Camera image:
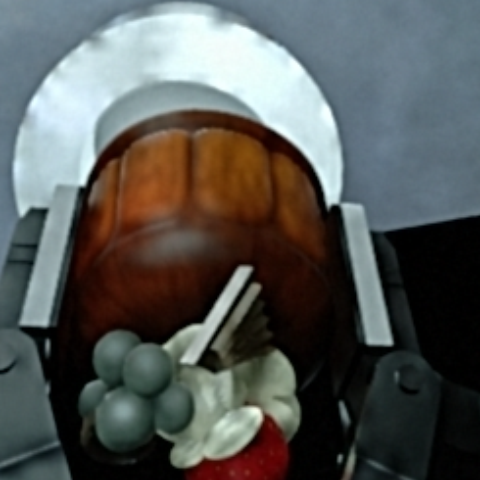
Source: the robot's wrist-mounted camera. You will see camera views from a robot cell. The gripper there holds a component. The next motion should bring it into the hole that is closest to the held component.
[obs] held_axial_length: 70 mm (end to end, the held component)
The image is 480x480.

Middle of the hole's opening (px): (180, 178)
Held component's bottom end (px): (203, 215)
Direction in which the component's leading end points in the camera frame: [-0.01, -0.38, 0.92]
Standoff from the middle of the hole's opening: 45.9 mm
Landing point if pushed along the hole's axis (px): (200, 161)
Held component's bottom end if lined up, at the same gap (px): (179, 236)
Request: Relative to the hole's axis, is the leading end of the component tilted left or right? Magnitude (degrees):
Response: Right, 3.1°
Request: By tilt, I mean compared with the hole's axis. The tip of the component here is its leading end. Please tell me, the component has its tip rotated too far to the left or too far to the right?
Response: Too far to the right.
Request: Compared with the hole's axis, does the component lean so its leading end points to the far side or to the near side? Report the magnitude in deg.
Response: Near side, 12.0°
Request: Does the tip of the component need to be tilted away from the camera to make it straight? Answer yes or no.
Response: yes
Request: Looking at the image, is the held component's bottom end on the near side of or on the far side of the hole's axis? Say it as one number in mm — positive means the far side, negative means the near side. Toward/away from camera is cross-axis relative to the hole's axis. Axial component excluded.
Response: -5.5
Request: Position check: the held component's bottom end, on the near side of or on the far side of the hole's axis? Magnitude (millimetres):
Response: Near side, 5.5 mm
